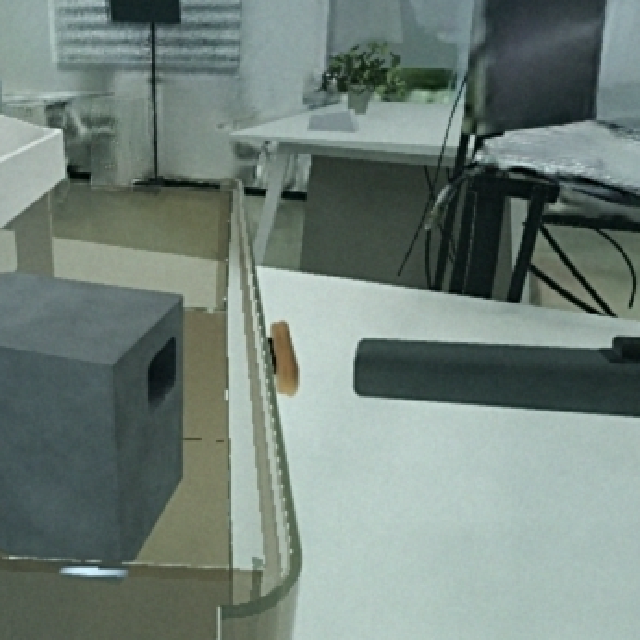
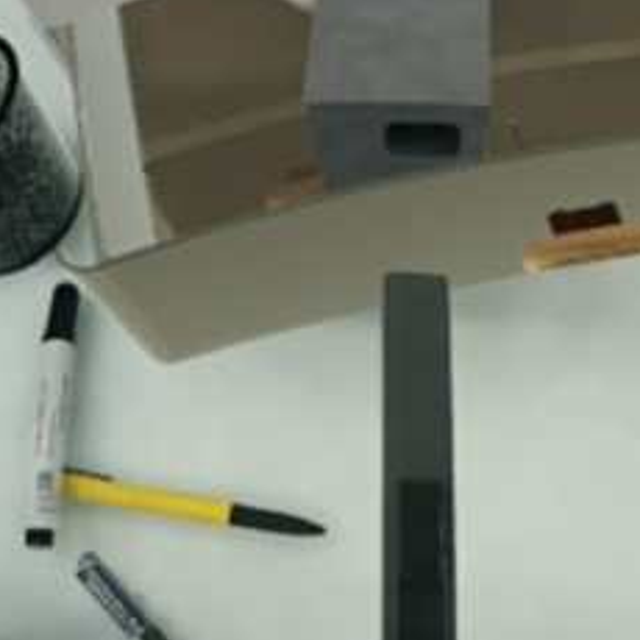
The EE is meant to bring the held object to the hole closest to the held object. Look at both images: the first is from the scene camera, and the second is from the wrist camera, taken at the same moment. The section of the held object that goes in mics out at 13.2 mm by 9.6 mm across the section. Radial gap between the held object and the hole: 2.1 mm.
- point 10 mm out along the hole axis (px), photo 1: (204, 381)
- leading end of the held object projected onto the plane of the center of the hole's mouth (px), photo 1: (162, 336)
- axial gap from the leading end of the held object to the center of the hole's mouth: 0.0418 m
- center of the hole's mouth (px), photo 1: (162, 374)
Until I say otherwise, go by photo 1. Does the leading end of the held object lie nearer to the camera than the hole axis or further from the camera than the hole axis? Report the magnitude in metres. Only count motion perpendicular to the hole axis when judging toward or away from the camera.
0.0043 m nearer
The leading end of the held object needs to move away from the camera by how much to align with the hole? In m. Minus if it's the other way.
0.0043
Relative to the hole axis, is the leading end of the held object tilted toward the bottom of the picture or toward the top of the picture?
down
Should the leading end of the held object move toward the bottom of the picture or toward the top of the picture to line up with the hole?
down
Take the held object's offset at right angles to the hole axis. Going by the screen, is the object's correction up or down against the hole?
The correction is down on the screen.
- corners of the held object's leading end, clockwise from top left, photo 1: (355, 335), (354, 376), (351, 398), (353, 354)
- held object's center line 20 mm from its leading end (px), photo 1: (460, 372)
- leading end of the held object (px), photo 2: (414, 280)
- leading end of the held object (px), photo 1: (353, 366)
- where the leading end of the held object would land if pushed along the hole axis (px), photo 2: (422, 116)
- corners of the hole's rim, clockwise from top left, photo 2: (382, 122), (461, 124), (460, 157), (385, 155)
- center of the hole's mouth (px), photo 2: (422, 140)
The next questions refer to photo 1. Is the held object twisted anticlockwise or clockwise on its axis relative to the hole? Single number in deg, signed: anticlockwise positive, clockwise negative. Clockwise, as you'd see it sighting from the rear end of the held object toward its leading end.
-6.6
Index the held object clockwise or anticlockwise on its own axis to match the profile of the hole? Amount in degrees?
6.6° anticlockwise
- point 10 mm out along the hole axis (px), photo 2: (420, 175)
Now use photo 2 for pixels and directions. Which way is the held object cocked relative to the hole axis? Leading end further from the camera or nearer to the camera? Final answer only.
further
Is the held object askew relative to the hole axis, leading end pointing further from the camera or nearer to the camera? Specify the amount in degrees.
4.7° further
